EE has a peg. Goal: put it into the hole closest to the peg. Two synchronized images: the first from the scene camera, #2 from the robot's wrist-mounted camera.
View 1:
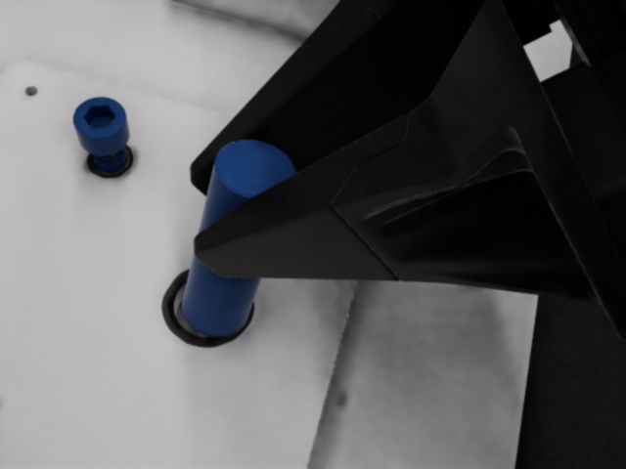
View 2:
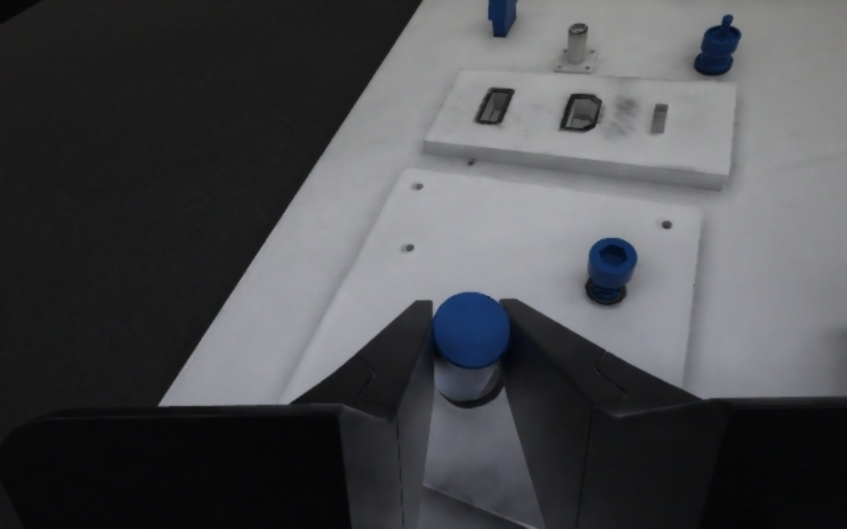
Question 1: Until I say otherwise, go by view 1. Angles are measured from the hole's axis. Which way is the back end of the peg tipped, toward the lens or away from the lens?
Away from the lens

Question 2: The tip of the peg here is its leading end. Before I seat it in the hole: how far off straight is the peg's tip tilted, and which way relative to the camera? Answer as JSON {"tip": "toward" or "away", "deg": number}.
{"tip": "toward", "deg": 10}

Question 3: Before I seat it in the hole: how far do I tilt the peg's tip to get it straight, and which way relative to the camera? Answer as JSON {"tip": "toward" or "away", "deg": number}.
{"tip": "away", "deg": 10}

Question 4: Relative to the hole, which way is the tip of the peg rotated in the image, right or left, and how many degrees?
Left, 11 degrees

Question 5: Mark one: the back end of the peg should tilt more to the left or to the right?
left

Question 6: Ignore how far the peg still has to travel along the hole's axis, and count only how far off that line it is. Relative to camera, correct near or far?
Far

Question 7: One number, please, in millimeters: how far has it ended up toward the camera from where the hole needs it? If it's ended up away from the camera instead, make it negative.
+2.7 mm

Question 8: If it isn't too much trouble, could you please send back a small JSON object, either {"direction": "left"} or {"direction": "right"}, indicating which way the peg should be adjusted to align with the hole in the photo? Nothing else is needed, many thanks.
{"direction": "left"}

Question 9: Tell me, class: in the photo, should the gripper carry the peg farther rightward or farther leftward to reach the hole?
It should carry it farther leftward.

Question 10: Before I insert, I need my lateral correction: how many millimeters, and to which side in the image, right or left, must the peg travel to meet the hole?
1.3 mm, left
